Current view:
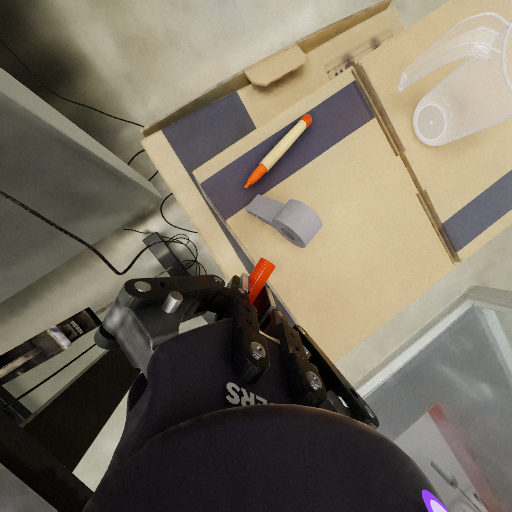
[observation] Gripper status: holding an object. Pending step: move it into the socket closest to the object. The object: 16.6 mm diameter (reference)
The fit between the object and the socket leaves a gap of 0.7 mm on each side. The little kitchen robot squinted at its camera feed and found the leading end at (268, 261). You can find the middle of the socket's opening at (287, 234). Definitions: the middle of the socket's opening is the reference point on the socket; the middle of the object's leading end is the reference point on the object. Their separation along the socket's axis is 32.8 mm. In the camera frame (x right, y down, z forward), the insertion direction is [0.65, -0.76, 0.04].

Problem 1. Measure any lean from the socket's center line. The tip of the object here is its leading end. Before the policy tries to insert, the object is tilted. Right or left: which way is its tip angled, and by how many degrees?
Left, 9 degrees

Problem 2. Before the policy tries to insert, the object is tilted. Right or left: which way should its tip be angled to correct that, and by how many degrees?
Right, 9 degrees

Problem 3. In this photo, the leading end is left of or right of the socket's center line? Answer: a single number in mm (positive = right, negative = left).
+3.1

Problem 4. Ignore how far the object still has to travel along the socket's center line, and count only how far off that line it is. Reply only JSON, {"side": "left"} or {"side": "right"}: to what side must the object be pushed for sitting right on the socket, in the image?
{"side": "left"}

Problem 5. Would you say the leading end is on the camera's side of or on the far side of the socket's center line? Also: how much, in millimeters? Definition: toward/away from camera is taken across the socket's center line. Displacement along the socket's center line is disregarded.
Unclear from this view: probably between 16.0 mm to the camera's side and 0.0 mm. I'd look again from closer, or from another side.

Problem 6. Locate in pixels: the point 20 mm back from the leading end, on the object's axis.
(257, 279)

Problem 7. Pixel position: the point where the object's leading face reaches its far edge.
(267, 262)

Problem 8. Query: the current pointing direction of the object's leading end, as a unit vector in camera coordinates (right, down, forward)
[0.53, -0.84, 0.09]

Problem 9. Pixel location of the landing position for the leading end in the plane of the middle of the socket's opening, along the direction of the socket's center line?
(290, 235)

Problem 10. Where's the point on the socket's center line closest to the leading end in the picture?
(265, 259)
